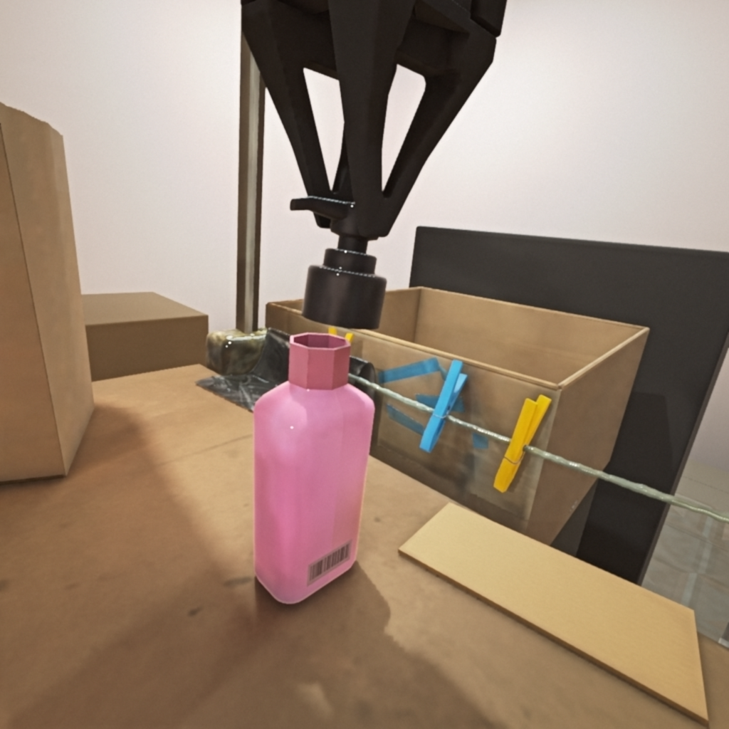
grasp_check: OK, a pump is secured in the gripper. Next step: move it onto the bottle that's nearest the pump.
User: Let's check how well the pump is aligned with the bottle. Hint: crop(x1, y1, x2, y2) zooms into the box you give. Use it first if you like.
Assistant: crop(240, 150, 490, 400)
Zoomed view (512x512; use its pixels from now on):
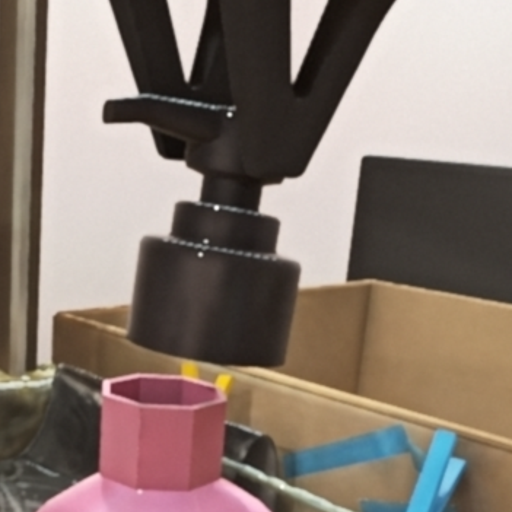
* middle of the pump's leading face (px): (206, 348)
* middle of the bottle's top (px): (164, 390)
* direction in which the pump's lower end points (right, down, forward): [-0.17, 0.95, 0.25]
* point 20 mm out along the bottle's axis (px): (169, 303)
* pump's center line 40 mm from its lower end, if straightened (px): (221, 158)
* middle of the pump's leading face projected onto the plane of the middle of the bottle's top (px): (202, 399)
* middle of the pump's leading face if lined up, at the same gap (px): (167, 340)

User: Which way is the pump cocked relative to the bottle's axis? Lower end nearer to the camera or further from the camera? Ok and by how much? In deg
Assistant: nearer, 3°

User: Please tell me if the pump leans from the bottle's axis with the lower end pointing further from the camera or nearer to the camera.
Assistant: nearer

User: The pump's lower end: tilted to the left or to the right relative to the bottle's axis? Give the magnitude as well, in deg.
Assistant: left, 5°

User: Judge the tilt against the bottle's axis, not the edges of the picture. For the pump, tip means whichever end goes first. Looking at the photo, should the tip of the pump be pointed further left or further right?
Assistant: It should be pointed further right.

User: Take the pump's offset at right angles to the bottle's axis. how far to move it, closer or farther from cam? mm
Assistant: farther, 5.6 mm

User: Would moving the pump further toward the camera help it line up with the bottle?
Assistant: No
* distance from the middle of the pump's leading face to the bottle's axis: 10.3 mm
